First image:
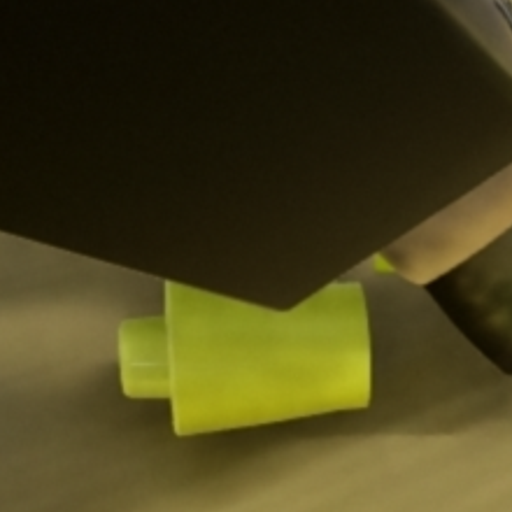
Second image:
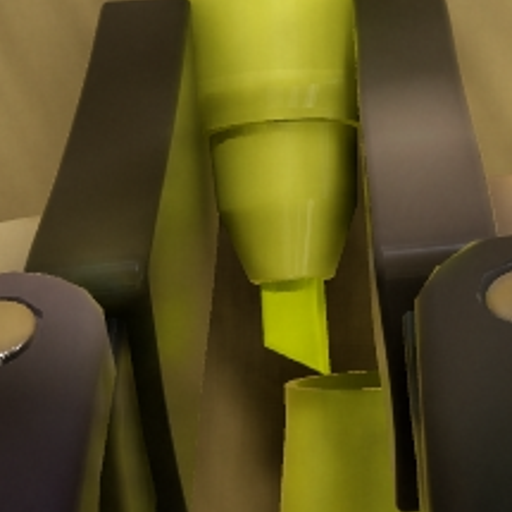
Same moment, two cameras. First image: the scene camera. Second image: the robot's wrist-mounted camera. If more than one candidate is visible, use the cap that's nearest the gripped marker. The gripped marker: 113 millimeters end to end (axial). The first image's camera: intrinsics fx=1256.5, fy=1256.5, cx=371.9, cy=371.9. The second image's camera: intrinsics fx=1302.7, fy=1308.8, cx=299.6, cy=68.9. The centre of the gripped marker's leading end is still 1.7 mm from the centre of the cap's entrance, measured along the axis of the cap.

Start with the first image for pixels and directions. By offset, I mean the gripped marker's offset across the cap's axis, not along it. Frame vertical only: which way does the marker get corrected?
Toward the bottom

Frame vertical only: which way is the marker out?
Toward the top

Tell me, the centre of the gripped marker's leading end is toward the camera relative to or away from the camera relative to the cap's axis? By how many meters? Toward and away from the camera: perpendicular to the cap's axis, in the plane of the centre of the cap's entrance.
0.0026 m toward

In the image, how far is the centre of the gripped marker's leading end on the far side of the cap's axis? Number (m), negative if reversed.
-0.0026

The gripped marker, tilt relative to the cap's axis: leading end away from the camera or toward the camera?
Toward
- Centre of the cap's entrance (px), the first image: [361, 345]
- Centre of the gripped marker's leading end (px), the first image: [374, 254]
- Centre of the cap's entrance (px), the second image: [369, 379]
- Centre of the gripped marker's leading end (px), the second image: [309, 374]
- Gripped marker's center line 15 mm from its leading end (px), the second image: [297, 187]
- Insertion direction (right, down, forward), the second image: [0.06, 0.99, -0.13]
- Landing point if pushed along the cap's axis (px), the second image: [310, 396]
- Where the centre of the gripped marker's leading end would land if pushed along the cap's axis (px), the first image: [359, 255]

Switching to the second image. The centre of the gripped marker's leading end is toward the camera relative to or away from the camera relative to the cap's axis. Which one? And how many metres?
0.0096 m toward

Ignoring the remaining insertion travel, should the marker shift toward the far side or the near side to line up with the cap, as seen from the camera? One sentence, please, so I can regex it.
It should shift toward the far side.
